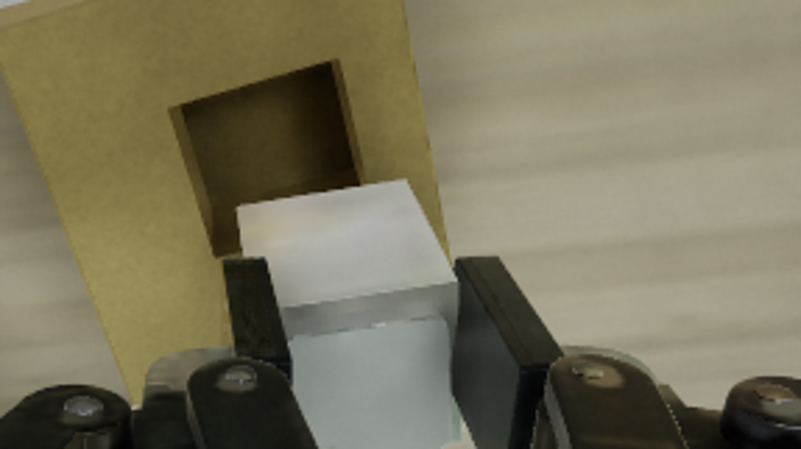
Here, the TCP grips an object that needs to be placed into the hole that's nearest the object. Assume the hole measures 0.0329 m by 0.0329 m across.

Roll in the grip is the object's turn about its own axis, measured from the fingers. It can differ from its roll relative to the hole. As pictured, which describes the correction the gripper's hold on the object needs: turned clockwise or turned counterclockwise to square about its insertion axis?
It needs to be turned clockwise.
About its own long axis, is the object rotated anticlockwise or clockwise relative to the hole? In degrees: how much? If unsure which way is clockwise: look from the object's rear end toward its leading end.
7 deg clockwise
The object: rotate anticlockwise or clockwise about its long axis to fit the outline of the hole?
Anticlockwise
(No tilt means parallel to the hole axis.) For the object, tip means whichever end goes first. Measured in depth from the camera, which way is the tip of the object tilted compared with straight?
Toward the camera
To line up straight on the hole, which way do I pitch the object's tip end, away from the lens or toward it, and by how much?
Away from the lens, 2°
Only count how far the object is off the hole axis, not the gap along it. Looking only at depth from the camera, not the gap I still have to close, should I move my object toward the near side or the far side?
Toward the near side.
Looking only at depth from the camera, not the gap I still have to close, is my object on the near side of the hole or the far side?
It's on the far side.
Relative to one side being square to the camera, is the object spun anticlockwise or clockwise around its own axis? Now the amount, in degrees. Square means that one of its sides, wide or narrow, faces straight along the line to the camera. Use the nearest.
9 deg clockwise
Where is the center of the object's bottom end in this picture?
[328, 265]
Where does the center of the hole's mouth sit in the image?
[273, 163]
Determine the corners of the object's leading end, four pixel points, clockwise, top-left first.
[235, 205], [406, 178], [413, 321], [256, 345]
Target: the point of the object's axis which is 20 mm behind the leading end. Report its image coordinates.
[344, 320]
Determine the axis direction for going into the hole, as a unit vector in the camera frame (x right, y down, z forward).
[0.00, -0.51, 0.86]
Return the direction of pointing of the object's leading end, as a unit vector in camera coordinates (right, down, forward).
[-0.02, -0.53, 0.84]
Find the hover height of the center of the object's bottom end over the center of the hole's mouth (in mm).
8.8
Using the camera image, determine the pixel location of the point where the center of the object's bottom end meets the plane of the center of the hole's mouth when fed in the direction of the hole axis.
[322, 245]
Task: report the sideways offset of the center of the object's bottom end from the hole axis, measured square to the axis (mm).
20.6
